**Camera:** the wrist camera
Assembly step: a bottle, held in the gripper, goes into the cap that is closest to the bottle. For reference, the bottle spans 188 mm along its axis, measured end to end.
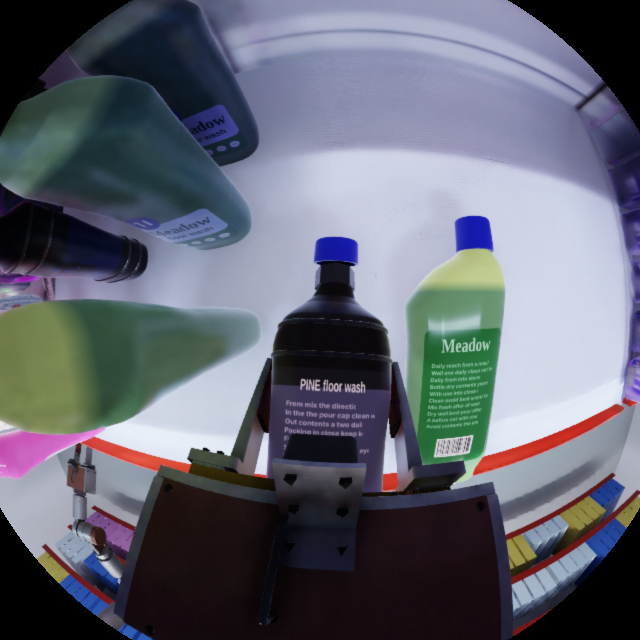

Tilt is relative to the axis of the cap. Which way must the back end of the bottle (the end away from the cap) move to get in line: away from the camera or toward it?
Away from the camera
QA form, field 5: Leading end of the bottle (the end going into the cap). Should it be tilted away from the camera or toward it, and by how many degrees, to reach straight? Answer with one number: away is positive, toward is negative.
-22.8°
